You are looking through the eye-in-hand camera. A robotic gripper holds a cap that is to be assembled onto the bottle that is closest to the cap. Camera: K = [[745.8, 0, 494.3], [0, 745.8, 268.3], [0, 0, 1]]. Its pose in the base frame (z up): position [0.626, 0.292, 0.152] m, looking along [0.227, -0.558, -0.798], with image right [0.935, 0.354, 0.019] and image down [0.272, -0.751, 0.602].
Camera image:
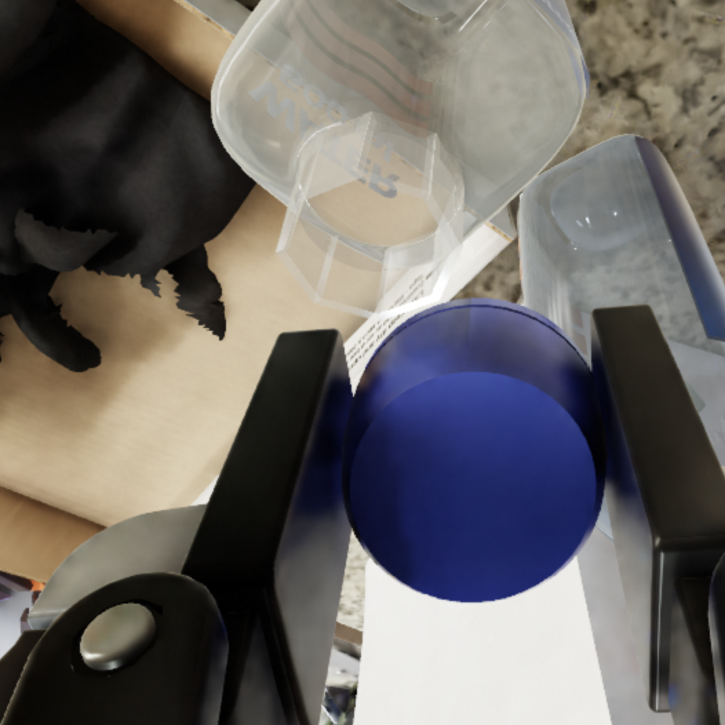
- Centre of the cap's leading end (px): [477, 415]
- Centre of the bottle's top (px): [369, 250]
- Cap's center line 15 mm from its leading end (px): [473, 463]
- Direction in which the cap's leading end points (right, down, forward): [0.00, -0.16, 0.99]
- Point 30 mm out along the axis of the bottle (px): [337, 412]
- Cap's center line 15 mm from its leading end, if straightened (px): [477, 515]
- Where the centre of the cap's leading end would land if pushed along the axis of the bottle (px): [477, 317]
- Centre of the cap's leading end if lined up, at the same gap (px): [350, 345]
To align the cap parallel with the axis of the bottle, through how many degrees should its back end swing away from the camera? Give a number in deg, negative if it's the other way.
27
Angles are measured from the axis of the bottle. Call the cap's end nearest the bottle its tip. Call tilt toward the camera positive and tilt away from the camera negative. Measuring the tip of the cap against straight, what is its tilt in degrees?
-27°
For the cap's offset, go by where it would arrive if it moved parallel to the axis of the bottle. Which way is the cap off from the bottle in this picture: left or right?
right
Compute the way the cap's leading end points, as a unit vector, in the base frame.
[0.18, -0.43, -0.88]
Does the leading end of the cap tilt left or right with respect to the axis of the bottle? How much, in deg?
4° right
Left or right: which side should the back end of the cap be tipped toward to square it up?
Right
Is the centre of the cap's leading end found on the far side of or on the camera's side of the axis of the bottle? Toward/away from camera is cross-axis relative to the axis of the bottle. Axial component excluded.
Far side
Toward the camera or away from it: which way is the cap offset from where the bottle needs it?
Away
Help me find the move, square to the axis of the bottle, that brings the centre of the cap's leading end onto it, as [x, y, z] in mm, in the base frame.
[-18.4, 6.5, 0.0]
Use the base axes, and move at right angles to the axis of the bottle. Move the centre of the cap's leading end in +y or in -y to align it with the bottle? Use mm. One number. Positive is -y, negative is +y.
-7
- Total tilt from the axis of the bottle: 28°
